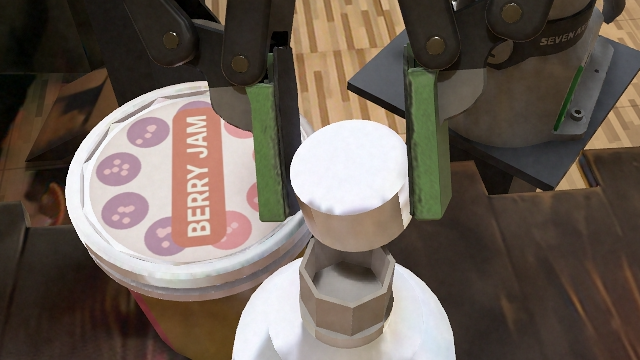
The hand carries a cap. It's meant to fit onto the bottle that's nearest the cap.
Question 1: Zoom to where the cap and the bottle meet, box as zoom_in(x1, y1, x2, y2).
zoom_in(220, 80, 500, 360)
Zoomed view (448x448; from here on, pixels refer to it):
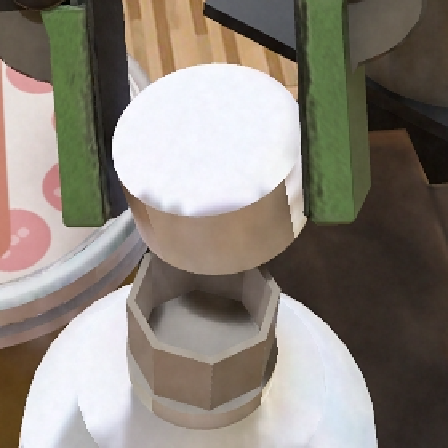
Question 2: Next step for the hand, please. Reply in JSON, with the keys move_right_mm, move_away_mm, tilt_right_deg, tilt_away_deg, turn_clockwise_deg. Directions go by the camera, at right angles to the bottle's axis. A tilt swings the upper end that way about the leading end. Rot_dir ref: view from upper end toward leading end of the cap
{"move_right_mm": -2.4, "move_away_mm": -17.1, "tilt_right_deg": 10, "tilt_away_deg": 3, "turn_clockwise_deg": 0}
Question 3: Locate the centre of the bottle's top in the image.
(204, 295)
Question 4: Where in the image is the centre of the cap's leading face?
(221, 197)
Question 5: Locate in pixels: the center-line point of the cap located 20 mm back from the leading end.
(205, 130)
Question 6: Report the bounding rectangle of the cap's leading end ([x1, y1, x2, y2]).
[133, 127, 311, 274]
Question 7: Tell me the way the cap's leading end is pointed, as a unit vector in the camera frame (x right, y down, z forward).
[0.19, 0.60, 0.78]
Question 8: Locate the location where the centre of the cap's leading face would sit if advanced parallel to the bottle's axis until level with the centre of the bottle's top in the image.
(220, 218)
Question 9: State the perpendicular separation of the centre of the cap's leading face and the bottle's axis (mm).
17 mm
